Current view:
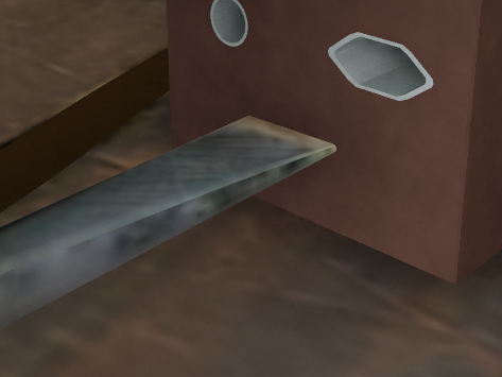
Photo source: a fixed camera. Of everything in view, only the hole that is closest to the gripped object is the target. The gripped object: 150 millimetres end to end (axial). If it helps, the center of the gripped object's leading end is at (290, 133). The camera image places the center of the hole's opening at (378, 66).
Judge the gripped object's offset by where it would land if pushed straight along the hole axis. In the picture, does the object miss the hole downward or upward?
It misses downward in the picture.

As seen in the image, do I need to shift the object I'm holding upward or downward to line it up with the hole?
upward

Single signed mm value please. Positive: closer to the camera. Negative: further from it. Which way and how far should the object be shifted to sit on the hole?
-3.4

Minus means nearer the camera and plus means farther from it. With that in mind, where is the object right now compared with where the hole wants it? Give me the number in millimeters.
-3.4 mm
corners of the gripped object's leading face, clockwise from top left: (246, 113), (336, 143), (336, 153), (247, 123)
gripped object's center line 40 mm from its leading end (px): (53, 250)
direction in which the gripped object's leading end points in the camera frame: [0.62, -0.31, 0.72]
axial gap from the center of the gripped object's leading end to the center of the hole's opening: 26.9 mm
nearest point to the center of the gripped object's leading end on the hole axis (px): (264, 114)
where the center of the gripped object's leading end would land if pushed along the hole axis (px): (402, 82)
